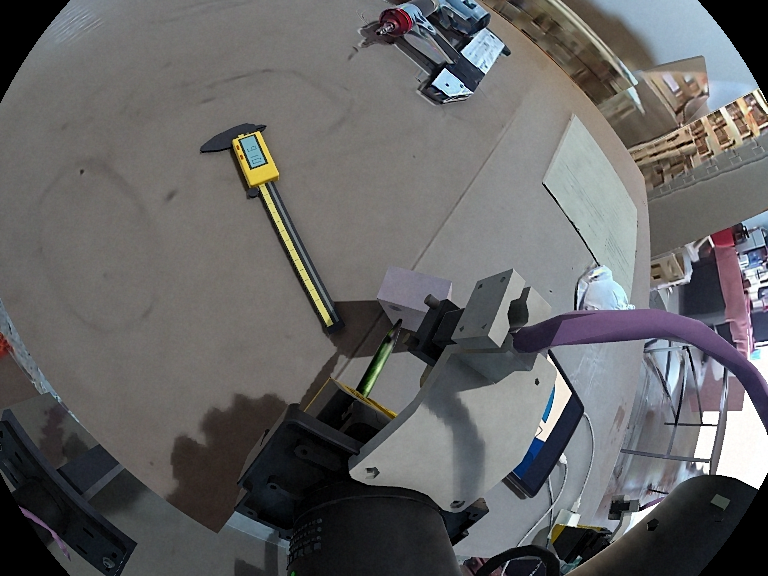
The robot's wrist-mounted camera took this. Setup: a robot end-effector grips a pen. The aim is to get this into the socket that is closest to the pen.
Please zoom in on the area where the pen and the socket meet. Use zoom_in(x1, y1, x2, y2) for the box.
zoom_in(350, 280, 450, 380)
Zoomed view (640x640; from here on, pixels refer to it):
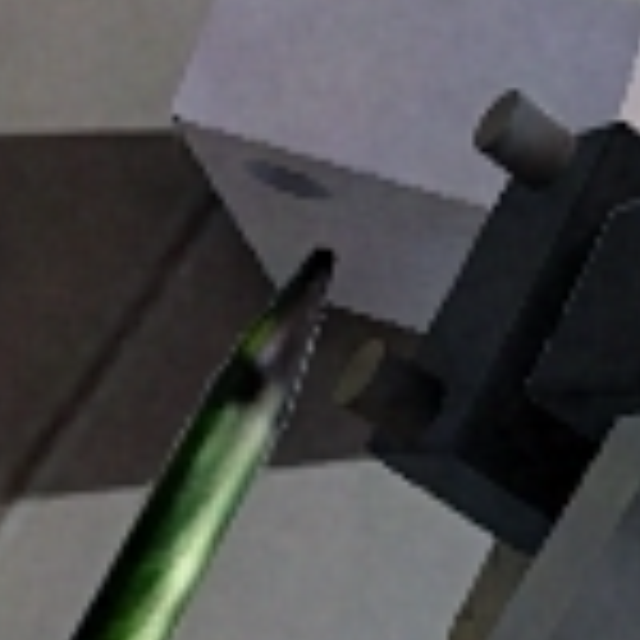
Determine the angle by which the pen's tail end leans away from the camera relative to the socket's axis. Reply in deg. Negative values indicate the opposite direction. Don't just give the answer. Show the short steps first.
If it were straight, the pen would be seen about 77° from end-on
It's seen about 68° from end-on
Its tail end leans 77 - 68 = 9° closer to the camera, so its leading end points farther from the camera
So: -9
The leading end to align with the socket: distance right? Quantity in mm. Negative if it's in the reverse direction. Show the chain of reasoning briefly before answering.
Leading end at (329, 246), socket at (286, 180)
Gap along the axis ≈ 6.4 mm
Pushed straight in, it lands at (347, 195)
Its miss has a component of 62.8 px right
Scale that way ≈ 8.61 px/mm
Offset = 62.8 / 8.61 = 7.3 mm
So: -7.3
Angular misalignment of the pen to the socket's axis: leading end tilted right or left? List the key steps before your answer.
Leading end at (329, 246)
30 mm back along its center line: (211, 471)
If it were straight, that would be at (238, 492)
The difference has a component of 33.6 px left
At about 9.1 px/mm, that's 33.6 / 9.1 = 3.7 mm
Its tail end leans asin(3.7 / 30) = 7° that way, so its leading end points right
So: Right
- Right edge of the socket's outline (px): (330, 196)
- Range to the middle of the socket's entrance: 22.0 cm
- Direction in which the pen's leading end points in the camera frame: [0.45, -0.78, 0.44]
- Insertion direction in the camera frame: [0.35, -0.89, 0.30]
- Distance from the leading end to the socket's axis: 8.0 mm
